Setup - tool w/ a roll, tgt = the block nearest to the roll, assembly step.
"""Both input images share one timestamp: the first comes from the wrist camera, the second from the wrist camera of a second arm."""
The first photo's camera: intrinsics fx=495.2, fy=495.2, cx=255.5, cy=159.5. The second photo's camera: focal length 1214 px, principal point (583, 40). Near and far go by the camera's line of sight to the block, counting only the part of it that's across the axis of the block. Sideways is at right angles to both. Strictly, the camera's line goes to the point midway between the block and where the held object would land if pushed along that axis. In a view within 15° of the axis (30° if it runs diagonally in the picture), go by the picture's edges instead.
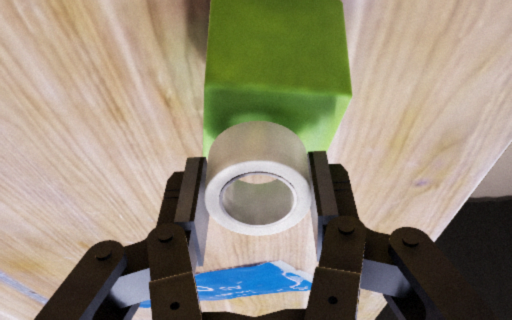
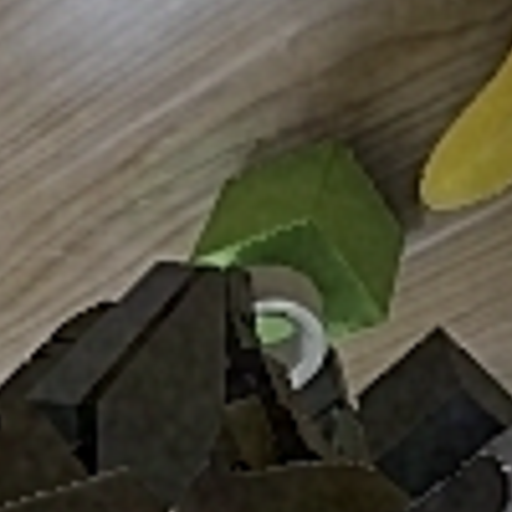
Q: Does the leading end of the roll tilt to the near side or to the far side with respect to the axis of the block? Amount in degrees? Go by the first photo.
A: 20° to the far side
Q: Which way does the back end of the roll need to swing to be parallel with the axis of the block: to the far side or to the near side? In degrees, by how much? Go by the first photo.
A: 20° to the far side
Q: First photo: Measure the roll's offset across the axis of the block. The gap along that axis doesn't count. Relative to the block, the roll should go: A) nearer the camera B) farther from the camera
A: A
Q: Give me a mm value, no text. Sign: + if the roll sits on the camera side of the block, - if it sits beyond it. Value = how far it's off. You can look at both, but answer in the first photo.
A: -2.7
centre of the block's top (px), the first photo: (270, 131)
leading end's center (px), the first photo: (257, 159)
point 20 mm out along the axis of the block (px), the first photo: (270, 175)
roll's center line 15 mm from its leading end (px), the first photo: (257, 185)
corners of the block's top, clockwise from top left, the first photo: (203, 85), (354, 97), (321, 166), (202, 159)
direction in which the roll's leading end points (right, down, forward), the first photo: [-0.01, -0.66, 0.75]
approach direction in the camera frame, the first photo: [0.01, -0.87, 0.49]
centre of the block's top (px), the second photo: (287, 295)
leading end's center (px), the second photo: (264, 312)
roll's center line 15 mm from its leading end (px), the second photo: (266, 336)
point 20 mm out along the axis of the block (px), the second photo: (274, 335)
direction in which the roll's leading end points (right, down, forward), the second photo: [-0.27, -0.36, 0.89]
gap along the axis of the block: 11.7 mm
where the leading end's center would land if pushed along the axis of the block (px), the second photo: (272, 289)
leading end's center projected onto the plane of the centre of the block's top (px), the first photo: (257, 135)
